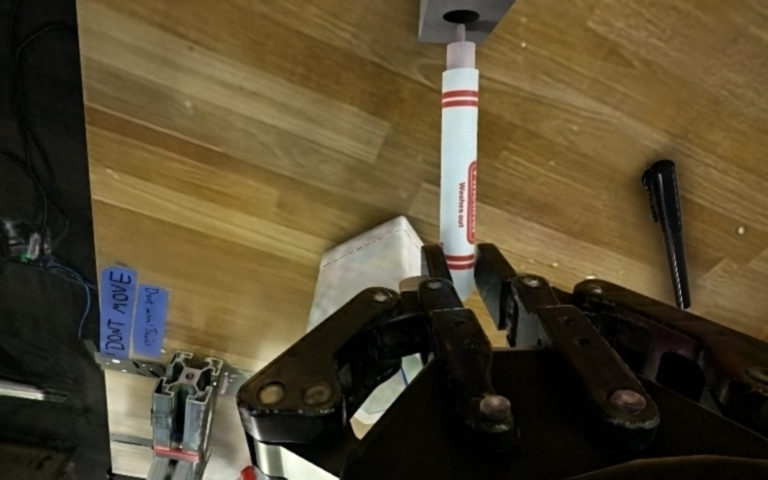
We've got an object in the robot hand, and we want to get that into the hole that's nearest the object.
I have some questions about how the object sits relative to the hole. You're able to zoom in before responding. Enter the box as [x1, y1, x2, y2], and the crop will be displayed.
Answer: [410, 0, 560, 150]
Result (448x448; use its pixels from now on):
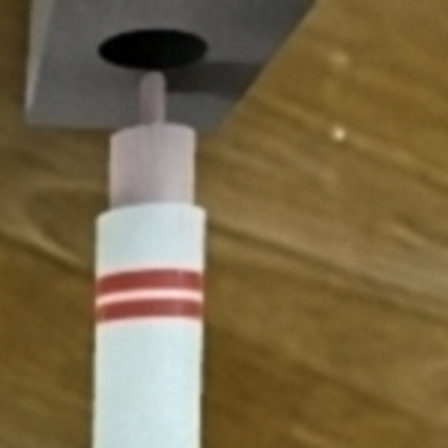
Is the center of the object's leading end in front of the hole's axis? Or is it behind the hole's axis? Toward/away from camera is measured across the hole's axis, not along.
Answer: Behind
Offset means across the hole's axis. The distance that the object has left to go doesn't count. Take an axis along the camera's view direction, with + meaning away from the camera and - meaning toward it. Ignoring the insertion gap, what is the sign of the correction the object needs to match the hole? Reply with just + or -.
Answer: -
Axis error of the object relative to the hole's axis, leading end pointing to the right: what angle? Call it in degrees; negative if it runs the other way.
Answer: -4
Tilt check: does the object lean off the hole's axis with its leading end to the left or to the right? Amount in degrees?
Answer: 4° left
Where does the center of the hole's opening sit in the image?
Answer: (152, 50)
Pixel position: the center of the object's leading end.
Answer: (153, 71)
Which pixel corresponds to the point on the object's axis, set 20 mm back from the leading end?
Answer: (150, 235)
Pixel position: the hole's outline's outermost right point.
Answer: (208, 49)
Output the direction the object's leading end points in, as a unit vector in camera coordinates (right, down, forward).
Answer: [-0.02, -0.98, -0.20]
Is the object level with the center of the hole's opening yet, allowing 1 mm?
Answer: Yes
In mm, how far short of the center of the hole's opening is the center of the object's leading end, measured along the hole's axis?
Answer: 0.0 mm
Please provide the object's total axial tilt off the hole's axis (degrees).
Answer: 4
